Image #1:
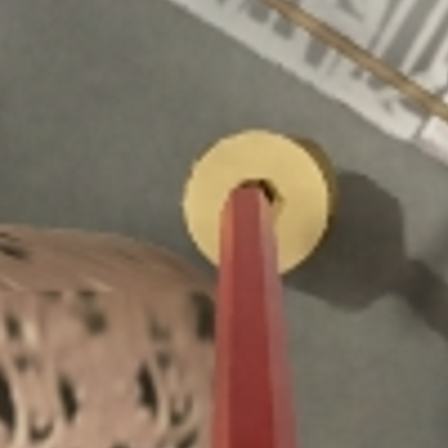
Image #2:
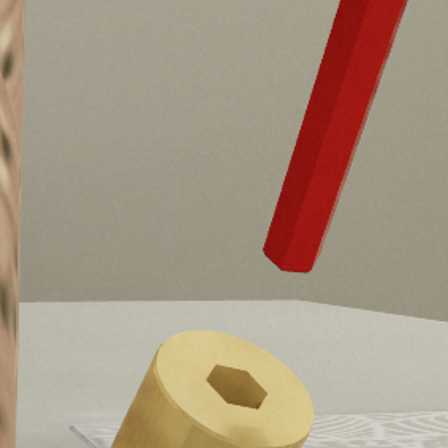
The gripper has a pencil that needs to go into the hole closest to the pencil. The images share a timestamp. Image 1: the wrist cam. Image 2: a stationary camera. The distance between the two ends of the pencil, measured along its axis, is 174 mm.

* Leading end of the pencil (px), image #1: (246, 207)
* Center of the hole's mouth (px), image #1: (256, 204)
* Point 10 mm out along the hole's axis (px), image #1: (260, 207)
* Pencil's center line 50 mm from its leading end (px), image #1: (249, 301)
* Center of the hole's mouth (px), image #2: (237, 386)
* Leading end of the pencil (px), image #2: (289, 257)
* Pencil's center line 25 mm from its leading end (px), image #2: (347, 83)
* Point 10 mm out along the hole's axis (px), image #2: (267, 329)
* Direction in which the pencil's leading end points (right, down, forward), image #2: [-0.31, 0.68, 0.66]
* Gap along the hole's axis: 19.6 mm
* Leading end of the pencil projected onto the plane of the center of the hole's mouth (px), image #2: (228, 374)
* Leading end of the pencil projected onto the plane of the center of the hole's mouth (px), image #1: (241, 203)
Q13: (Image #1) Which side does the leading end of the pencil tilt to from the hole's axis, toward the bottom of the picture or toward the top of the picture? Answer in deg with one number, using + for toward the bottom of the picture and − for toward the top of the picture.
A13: -10
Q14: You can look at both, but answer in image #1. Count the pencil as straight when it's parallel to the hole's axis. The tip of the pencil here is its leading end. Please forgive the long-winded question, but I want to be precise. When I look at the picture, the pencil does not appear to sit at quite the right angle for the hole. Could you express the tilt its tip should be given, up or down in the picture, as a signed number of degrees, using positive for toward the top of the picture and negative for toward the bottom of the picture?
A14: -10°
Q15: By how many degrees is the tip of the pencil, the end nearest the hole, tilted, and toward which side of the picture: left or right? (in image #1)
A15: 2° to the right
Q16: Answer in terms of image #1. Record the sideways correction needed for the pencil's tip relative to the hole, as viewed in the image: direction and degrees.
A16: Left, 2°
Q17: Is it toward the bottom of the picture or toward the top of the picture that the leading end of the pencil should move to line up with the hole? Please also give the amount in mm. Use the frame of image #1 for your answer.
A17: Down, 0.3 mm
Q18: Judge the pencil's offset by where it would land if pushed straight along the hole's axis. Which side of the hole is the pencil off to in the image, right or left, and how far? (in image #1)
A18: Left, 2.4 mm
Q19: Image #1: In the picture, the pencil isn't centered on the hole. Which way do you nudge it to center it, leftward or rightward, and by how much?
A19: Rightward, 2.4 mm
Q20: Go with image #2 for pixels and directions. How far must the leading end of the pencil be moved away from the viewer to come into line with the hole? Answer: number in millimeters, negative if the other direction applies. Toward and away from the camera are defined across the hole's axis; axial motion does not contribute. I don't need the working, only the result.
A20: -1.7
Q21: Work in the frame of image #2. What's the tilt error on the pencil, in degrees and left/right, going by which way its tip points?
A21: 8° right
